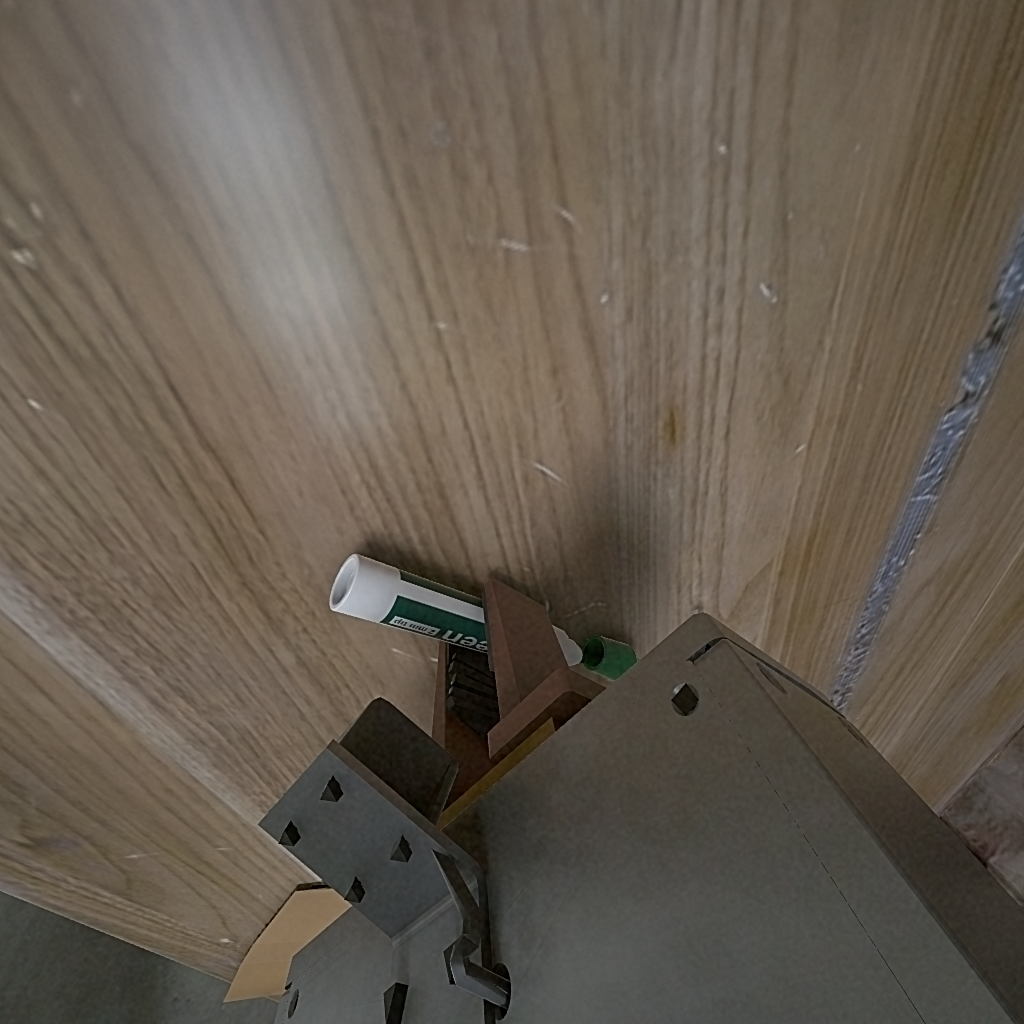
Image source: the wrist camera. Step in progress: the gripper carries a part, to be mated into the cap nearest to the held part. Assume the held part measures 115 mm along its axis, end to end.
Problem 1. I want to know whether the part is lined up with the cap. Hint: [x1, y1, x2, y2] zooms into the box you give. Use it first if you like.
[530, 610, 630, 710]
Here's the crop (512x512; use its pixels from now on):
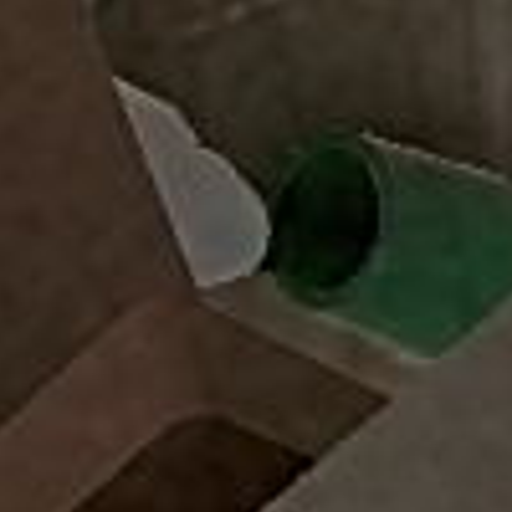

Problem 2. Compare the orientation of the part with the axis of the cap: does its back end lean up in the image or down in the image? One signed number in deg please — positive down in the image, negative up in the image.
1.0

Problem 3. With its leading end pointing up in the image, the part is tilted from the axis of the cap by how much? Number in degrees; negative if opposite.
1.0

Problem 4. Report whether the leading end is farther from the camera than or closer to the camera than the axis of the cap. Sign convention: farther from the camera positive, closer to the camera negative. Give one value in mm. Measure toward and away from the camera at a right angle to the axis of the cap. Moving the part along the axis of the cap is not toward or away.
1.7

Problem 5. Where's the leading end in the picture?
(289, 251)

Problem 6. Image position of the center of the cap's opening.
(325, 218)

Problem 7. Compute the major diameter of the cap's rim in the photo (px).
145

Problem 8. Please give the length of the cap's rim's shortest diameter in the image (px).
102

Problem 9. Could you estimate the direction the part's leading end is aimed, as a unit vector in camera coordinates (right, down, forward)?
[0.74, 0.40, 0.55]

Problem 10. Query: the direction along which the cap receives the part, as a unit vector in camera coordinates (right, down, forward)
[0.79, 0.41, 0.46]

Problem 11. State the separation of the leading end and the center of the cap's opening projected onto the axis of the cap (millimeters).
1.3

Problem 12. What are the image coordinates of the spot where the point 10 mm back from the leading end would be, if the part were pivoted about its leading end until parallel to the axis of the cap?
(208, 222)

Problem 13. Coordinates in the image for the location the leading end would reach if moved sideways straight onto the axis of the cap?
(314, 214)

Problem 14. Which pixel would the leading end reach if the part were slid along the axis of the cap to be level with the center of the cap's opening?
(300, 254)

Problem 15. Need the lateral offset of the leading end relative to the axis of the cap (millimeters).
4.0

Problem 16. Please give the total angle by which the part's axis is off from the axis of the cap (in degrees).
5.8
